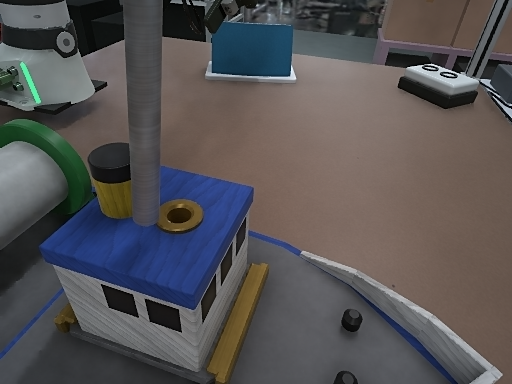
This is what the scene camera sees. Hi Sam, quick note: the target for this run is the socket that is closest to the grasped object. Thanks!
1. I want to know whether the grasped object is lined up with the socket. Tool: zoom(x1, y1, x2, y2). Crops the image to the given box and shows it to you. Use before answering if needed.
zoom(60, 140, 210, 290)
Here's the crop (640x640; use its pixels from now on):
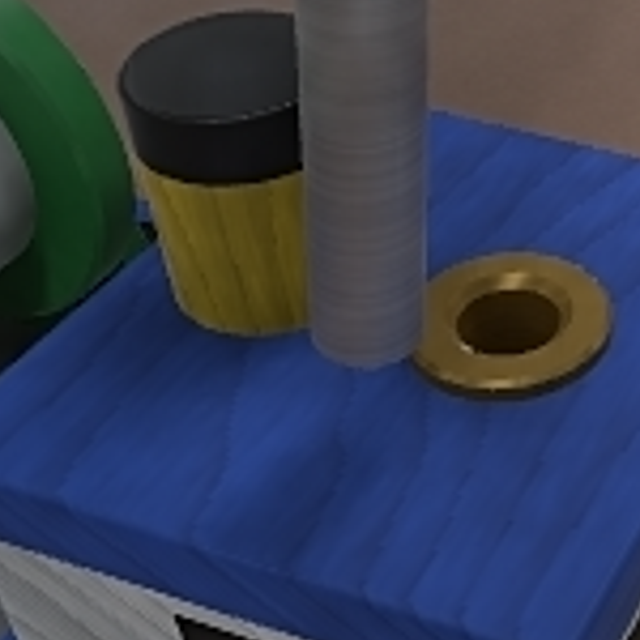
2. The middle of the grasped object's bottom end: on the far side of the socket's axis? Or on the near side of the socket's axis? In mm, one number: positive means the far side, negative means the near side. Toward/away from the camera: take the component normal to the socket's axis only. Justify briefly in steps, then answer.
Leading end at [368, 348], socket at [508, 313]
Gap along the axis ≈ 5.9 mm
Pushed straight in, it lands at [379, 406]
Its miss has a component of 72.5 px to the near side
Scale that way ≈ 8.4 px/mm
Offset = 72.5 / 8.4 = 8.6 mm
=> -8.6
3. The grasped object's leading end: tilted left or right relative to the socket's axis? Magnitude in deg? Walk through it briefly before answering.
Leading end at [368, 348]
20 mm back along its center line: [365, 120]
If it were straight, that would be at [326, 120]
The difference has a component of 38.6 px right
At about 16.02 px/mm, that's 38.6 / 16.02 = 2.4 mm
Its top leans asin(2.4 / 20) = 7° that way, so its leading end points left
=> 7° left
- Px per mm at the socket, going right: 12.4
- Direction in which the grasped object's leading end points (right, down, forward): [-0.17, 0.80, 0.57]
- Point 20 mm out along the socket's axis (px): [486, 108]
